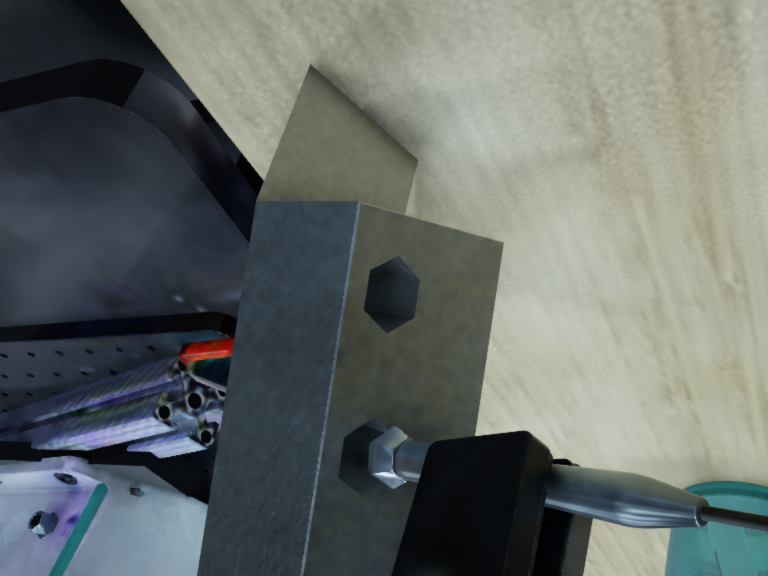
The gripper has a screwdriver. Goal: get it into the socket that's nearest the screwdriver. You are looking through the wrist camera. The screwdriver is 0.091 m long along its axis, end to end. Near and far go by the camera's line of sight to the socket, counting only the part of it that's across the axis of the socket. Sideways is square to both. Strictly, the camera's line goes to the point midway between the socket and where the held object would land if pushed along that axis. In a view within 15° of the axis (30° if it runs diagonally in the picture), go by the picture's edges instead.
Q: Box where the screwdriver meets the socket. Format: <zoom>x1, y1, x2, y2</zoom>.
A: <zoom>290, 320, 480, 510</zoom>
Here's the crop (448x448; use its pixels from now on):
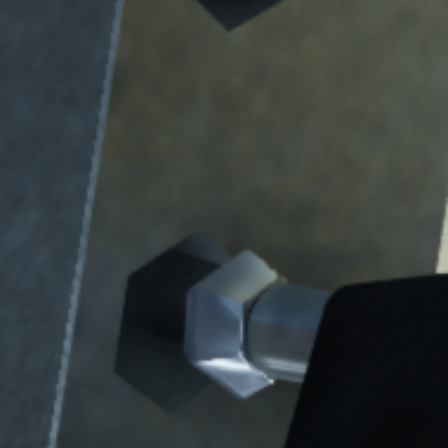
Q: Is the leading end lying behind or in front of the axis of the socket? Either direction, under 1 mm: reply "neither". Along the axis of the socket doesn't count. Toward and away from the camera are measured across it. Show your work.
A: Leading end at (221, 320), socket at (184, 321)
Gap along the axis ≈ 6.7 mm
Pushed straight in, it lands at (169, 301)
Its miss has a component of 20.9 px toward the viewer
Scale that way ≈ 7.99 px/mm
Offset = 20.9 / 7.99 = 2.6 mm
=> in front
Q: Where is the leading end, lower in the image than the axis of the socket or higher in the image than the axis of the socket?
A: higher
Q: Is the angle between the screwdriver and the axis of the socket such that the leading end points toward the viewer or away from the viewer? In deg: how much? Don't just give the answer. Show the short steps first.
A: Leading end at (221, 320)
10 mm back along its center line: (297, 333)
If it were straight, that would be at (305, 350)
The difference has a component of 11.3 px toward the viewer
At about 8.14 px/mm, that's 11.3 / 8.14 = 1.4 mm
Its rear end leans asin(1.4 / 10) = 8° that way, so its leading end points away from the viewer
=> away, 8°
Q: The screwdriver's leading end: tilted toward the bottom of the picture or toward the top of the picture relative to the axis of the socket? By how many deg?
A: down, 6°
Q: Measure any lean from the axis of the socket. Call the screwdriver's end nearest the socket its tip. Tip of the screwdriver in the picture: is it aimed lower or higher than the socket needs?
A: lower
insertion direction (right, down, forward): [-0.68, -0.09, 0.73]
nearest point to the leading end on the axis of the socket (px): (236, 341)
